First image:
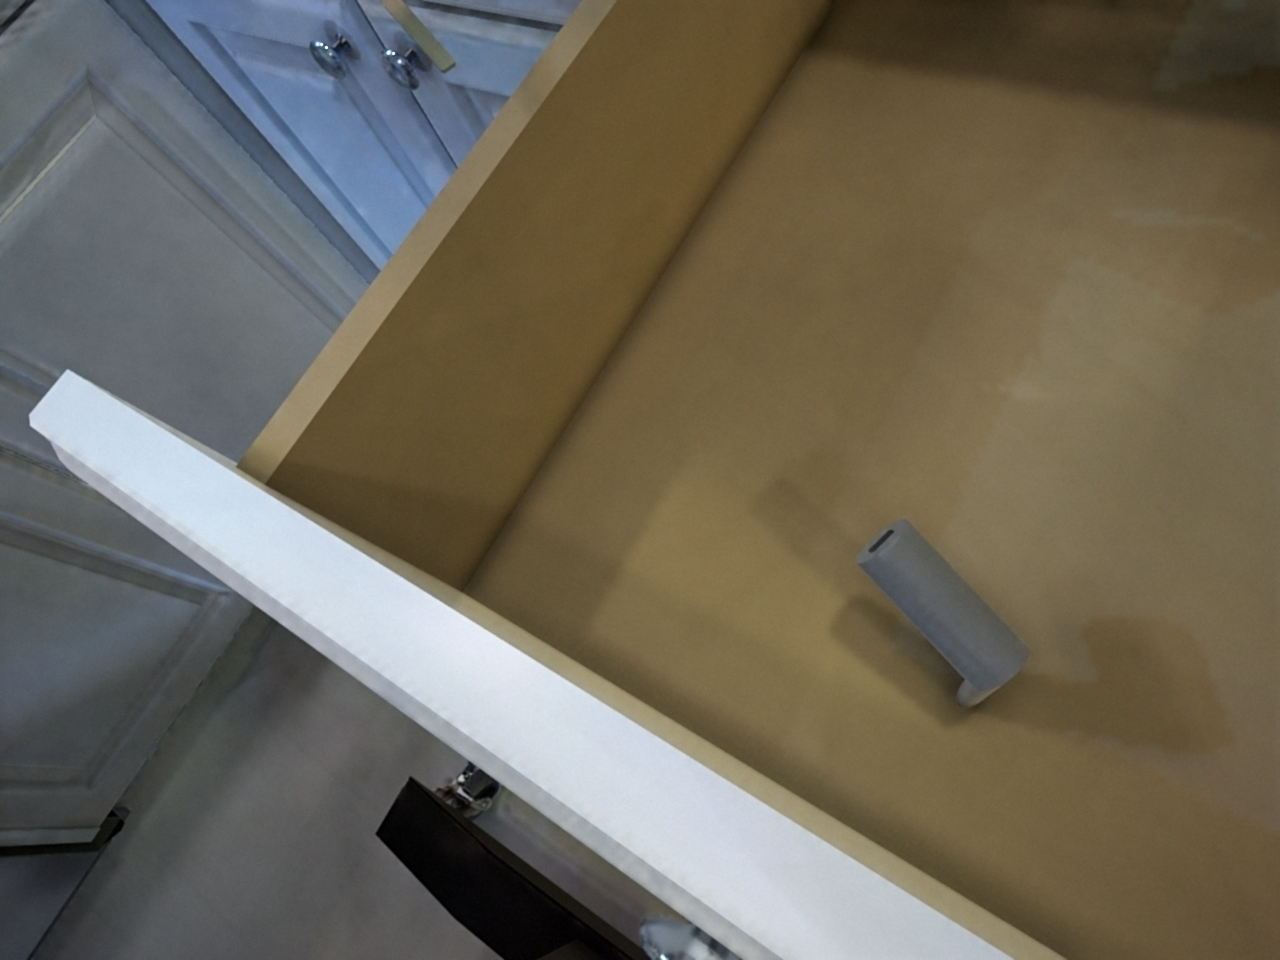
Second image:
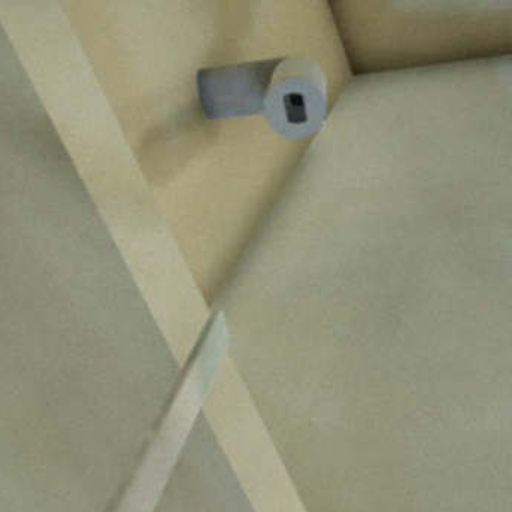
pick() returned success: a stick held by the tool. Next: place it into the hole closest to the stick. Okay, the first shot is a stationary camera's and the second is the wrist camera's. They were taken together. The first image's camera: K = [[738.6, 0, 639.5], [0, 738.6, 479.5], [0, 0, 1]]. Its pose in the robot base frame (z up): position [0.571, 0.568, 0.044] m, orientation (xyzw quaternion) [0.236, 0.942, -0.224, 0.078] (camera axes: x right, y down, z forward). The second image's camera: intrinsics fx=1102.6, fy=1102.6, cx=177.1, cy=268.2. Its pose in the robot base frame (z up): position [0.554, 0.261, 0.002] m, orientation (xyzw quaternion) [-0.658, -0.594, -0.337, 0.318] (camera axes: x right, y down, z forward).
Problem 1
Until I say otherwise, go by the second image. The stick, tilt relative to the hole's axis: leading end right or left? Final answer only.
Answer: right

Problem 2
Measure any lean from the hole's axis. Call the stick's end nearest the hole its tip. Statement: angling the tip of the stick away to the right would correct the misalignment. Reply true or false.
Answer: false

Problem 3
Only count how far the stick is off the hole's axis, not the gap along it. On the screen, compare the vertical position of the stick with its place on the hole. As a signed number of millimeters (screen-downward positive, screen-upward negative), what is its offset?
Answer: -3.1 mm

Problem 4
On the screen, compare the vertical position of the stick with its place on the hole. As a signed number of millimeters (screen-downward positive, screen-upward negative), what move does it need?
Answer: +3.1 mm

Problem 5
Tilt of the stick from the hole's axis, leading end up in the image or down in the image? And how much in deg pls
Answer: 3 degrees down

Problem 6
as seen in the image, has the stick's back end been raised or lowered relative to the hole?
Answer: it's been raised.
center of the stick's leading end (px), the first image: (449, 68)
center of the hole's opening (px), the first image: (881, 541)
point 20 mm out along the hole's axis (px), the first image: (825, 481)
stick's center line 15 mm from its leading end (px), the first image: (415, 28)
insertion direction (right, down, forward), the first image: [0.68, 0.73, -0.03]
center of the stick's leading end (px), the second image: (221, 325)
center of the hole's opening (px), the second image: (294, 108)
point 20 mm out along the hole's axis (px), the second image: (292, 123)
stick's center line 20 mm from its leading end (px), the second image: (187, 384)
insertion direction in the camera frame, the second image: [0.13, -0.32, 0.94]
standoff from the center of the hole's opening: 0.1636 m
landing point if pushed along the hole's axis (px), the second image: (277, 96)
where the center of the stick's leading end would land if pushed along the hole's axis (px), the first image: (886, 530)
